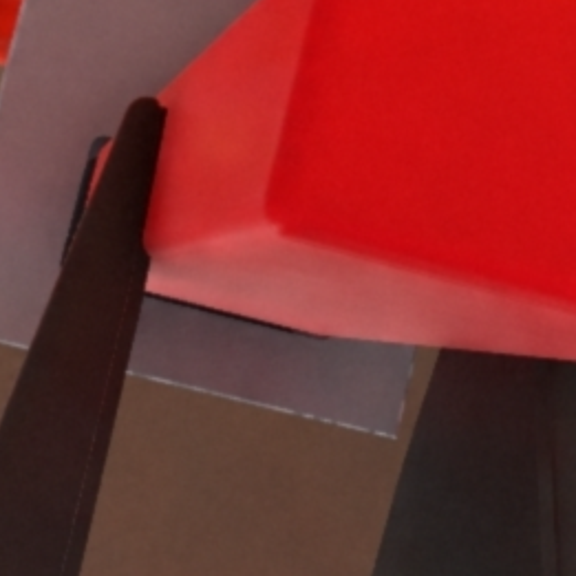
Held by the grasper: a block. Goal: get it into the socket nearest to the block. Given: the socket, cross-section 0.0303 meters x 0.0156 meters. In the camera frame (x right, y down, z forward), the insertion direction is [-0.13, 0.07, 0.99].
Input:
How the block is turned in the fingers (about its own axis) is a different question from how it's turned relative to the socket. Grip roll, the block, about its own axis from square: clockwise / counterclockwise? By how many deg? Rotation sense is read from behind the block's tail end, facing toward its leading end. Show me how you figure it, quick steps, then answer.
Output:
Across its leading end, its midline runs from (200, 304) to (231, 177)
Square in the fingers, that would run from (201, 305) to (229, 177)
So it's rolled about 2° clockwise
=> 2° clockwise
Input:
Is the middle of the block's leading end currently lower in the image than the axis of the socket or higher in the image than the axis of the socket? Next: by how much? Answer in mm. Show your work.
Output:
Leading end at (215, 241), socket at (213, 238)
Gap along the axis ≈ 1.8 mm
Pushed straight in, it lands at (213, 241)
Its miss has a component of 3.1 px toward the bottom of the picture
Scale that way ≈ 9.37 px/mm
Offset = 3.1 / 9.37 = 0.3 mm
=> 0.3 mm lower
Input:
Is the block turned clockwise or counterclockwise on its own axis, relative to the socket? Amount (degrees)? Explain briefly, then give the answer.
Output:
Across its leading end, its midline runs from (200, 304) to (231, 177)
Matched to the socket, that would run from (200, 304) to (231, 177)
So it's rolled about 0°
=> 0°
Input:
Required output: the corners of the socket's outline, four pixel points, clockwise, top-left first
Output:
(93, 132), (365, 203), (332, 343), (56, 274)
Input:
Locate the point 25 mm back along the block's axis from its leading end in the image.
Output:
(270, 229)
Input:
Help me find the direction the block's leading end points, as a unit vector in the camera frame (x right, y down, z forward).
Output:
[-0.20, 0.07, 0.98]
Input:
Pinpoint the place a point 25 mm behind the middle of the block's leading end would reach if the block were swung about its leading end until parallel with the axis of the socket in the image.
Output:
(249, 229)
